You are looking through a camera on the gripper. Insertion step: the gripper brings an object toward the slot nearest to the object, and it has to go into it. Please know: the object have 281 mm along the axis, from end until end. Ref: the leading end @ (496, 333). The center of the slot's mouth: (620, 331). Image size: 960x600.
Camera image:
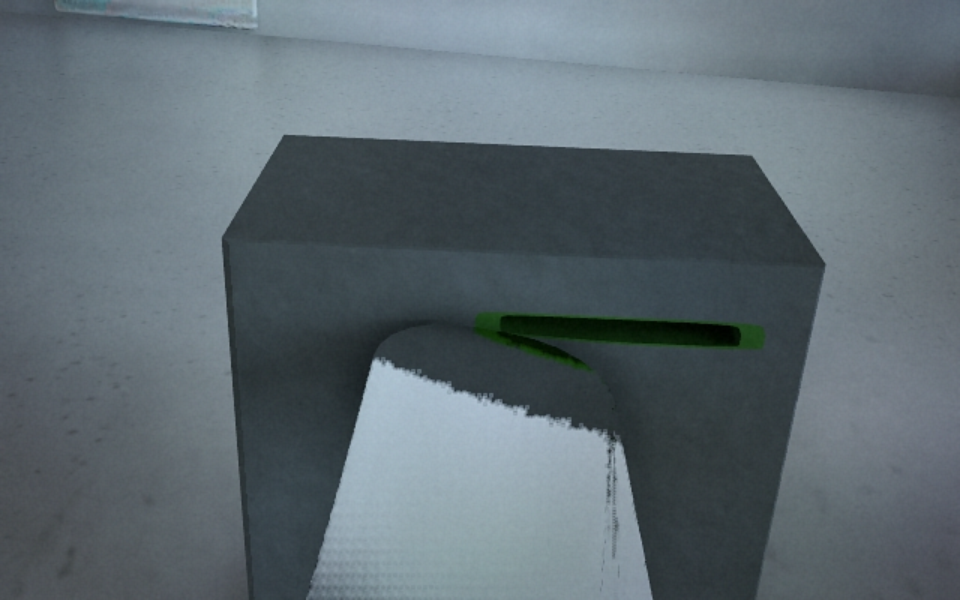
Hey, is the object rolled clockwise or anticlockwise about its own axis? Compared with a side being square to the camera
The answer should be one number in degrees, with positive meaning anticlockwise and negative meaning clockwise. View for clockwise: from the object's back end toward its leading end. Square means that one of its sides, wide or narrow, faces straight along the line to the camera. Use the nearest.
-10.8
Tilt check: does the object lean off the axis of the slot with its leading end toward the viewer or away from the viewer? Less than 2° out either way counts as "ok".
ok
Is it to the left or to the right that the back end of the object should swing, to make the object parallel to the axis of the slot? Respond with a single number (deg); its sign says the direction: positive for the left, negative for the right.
-0.3
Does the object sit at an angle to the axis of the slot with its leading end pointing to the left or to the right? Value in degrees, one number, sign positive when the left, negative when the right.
-0.3
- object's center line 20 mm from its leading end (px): (494, 418)
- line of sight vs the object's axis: 27.0°
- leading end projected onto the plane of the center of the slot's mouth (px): (496, 331)
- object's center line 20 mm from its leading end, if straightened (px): (495, 422)
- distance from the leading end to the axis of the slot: 15 mm
